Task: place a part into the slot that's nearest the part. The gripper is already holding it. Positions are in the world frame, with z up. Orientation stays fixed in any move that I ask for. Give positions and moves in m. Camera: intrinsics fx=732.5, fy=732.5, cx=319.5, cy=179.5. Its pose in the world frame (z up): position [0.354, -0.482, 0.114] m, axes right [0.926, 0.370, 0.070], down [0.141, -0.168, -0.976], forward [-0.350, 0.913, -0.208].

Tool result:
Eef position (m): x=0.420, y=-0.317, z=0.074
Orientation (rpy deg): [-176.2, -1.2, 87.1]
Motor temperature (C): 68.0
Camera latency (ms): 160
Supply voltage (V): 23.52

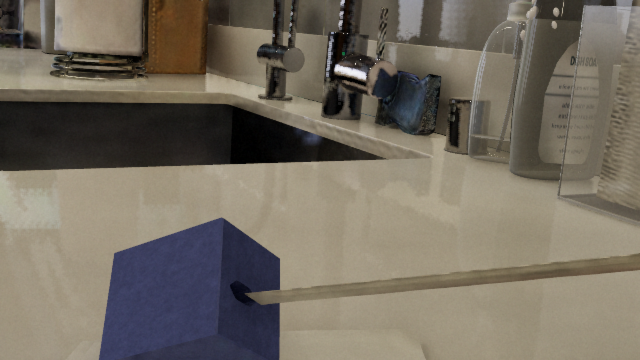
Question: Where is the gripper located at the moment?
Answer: x=0.420, y=-0.317, z=0.074
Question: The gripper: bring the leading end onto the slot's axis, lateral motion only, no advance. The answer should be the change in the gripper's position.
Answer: x=-0.001, y=0.000, z=0.002
